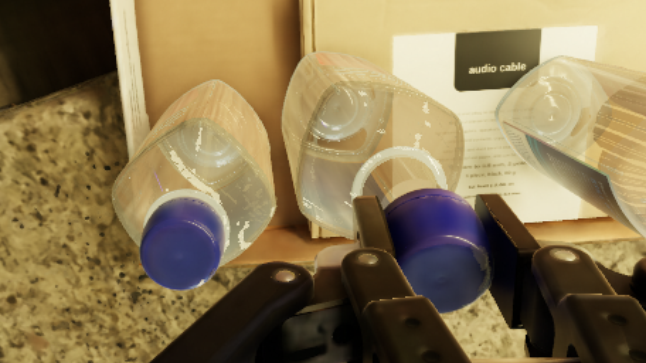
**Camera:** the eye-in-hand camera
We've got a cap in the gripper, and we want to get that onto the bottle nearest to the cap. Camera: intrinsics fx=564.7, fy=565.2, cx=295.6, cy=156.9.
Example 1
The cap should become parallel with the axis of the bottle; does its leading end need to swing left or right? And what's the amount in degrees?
Left, 4°

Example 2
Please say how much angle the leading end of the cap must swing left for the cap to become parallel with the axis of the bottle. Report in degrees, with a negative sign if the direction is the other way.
4

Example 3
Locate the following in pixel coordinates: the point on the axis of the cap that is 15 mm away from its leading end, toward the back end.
[436, 262]

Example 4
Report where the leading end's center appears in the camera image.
[425, 227]

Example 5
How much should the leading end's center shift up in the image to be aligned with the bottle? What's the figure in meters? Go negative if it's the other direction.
0.000

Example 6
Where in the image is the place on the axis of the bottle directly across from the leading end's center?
[424, 228]

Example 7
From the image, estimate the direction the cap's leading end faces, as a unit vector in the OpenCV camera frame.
[-0.01, -0.53, 0.85]

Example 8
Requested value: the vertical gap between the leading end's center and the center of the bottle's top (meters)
0.011 m

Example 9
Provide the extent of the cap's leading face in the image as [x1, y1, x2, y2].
[374, 186, 475, 265]

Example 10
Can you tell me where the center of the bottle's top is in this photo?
[414, 213]

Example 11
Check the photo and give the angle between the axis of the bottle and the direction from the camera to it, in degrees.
27°

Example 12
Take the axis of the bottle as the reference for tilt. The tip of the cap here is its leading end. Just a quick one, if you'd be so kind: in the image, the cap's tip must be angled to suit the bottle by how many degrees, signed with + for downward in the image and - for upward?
+15°

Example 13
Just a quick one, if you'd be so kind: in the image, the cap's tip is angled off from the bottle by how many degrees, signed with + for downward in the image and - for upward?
-15°

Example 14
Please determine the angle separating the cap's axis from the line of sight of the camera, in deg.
41°

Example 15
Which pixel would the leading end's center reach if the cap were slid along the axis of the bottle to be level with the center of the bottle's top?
[414, 213]
